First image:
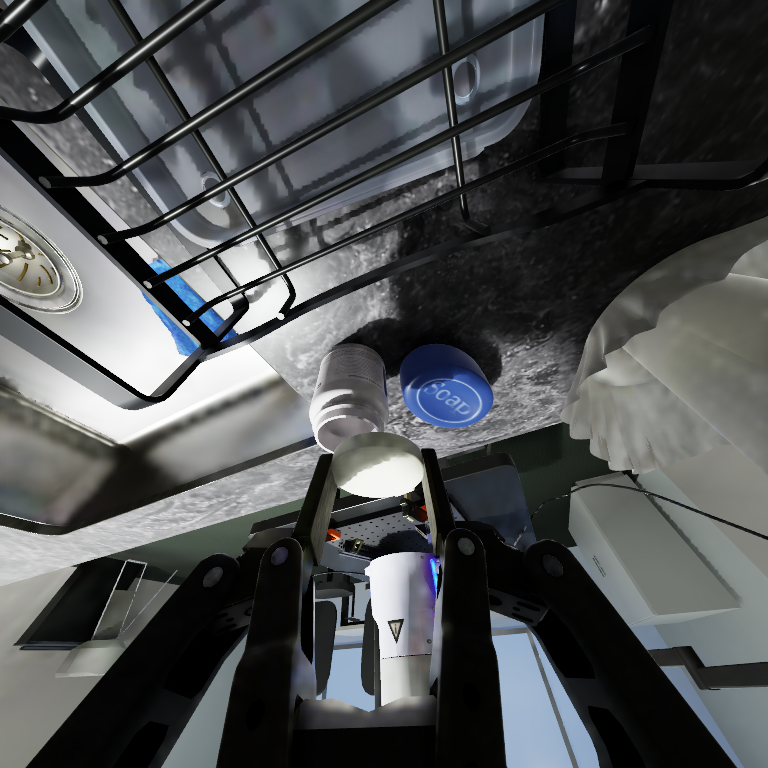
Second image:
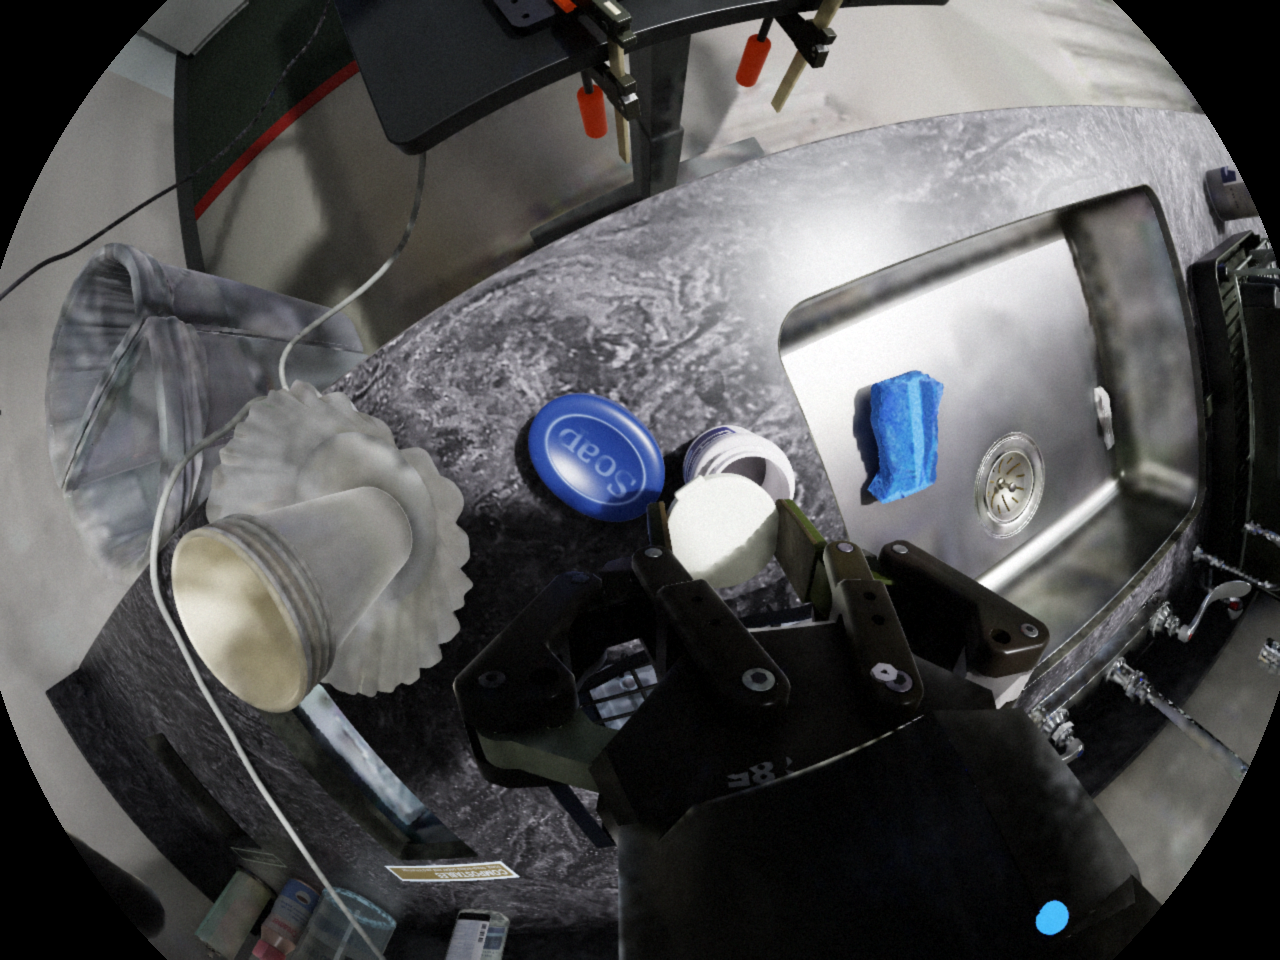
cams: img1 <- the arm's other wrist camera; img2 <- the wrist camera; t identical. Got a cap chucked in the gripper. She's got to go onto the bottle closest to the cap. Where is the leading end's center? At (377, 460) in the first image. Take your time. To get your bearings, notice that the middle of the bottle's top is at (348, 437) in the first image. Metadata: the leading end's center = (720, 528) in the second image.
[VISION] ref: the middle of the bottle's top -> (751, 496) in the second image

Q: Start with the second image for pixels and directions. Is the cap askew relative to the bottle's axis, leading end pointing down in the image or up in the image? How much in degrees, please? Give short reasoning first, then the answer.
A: Leading end at (720, 528)
10 mm back along its center line: (725, 538)
If it were straight, that would be at (725, 537)
The difference has a component of 1.0 px down in the image
At about 2.65 px/mm, that's 1.0 / 2.65 = 0.4 mm
Its rear end leans asin(0.4 / 10) = 2° that way, so its leading end points up in the image
So: up, 2 degrees

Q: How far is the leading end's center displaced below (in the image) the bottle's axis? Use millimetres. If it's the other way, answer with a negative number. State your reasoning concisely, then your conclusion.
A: Leading end at (720, 528), bottle at (751, 496)
Gap along the axis ≈ 20.0 mm
Pushed straight on, it lands at (712, 513)
Its miss has a component of 17.2 px down in the image
Scale that way ≈ 2.31 px/mm
Offset = 17.2 / 2.31 = 7.4 mm
So: +7.4

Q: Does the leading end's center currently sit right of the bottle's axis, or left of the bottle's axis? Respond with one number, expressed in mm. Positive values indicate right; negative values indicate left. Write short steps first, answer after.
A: Leading end at (720, 528), bottle at (751, 496)
Gap along the axis ≈ 20.0 mm
Pushed straight on, it lands at (712, 513)
Its miss has a component of 37.9 px left
Scale that way ≈ 2.33 px/mm
Offset = 37.9 / 2.33 = 16.3 mm
So: -16.3
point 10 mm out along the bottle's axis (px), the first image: (346, 452)
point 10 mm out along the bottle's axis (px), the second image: (757, 502)
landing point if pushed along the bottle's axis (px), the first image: (376, 428)
